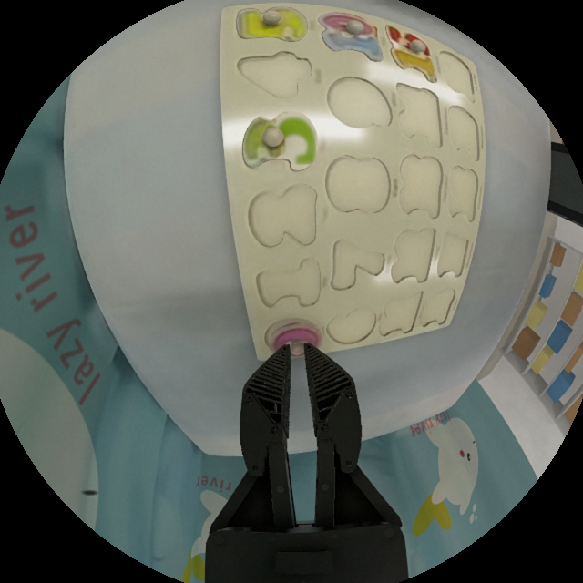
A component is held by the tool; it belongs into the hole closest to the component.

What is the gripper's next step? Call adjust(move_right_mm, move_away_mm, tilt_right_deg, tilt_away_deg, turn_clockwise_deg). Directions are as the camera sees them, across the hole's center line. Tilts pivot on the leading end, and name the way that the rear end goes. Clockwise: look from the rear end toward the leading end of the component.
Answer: adjust(-3.3, -0.1, -1, -3, 0)
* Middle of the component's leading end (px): [296, 340]
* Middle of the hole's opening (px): [291, 337]
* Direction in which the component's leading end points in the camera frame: [-0.15, -0.54, 0.83]
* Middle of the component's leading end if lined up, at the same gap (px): [292, 341]
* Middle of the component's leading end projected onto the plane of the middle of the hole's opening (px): [295, 336]
